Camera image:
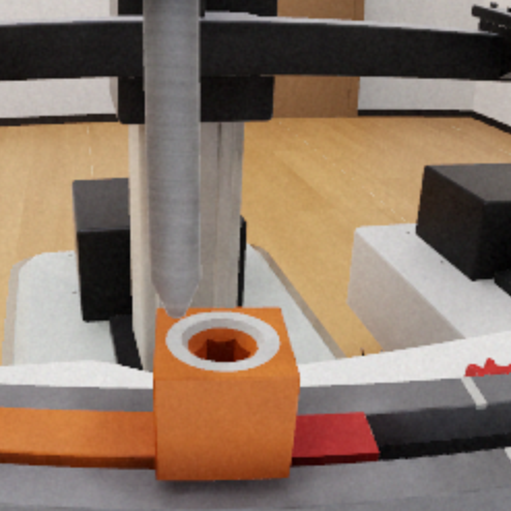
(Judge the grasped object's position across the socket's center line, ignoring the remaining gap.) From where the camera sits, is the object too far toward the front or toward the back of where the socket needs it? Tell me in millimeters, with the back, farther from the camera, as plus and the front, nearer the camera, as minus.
-5 mm
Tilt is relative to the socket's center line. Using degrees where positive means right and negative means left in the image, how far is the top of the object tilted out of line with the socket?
-1.6°
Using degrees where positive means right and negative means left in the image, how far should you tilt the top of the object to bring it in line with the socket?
1.6°
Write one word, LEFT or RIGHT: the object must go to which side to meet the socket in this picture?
RIGHT
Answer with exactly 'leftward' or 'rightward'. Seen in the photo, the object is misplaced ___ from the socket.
leftward
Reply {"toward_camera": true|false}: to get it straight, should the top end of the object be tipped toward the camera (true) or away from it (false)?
{"toward_camera": true}
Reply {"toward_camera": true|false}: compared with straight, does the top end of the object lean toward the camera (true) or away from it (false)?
{"toward_camera": false}
